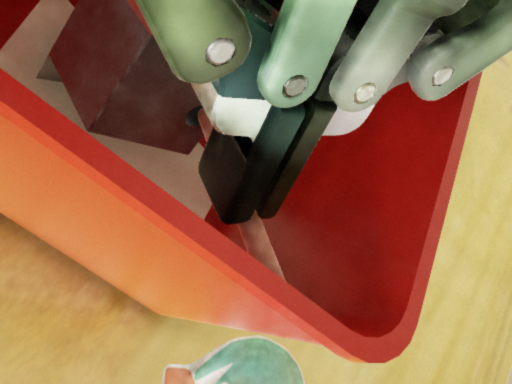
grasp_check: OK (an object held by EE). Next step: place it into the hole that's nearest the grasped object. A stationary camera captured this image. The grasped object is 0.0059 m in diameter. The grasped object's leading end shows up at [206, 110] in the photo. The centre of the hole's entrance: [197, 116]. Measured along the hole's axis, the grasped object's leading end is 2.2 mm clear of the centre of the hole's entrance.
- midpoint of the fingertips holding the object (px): [233, 194]
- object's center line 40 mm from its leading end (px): [251, 226]
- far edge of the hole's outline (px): [202, 123]
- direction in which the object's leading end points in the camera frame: [-0.33, -0.81, 0.49]
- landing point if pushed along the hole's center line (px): [202, 105]
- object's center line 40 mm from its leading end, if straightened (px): [276, 211]

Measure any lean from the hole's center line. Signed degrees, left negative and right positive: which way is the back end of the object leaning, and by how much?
-10.8°

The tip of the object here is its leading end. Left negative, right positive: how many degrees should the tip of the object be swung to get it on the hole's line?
-10.8°

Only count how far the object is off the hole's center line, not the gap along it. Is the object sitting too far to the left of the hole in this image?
No

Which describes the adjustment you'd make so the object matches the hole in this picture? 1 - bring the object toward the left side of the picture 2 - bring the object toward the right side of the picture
1

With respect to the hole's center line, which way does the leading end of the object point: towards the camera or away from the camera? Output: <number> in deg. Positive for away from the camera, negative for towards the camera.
-0.6

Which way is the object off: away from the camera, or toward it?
toward
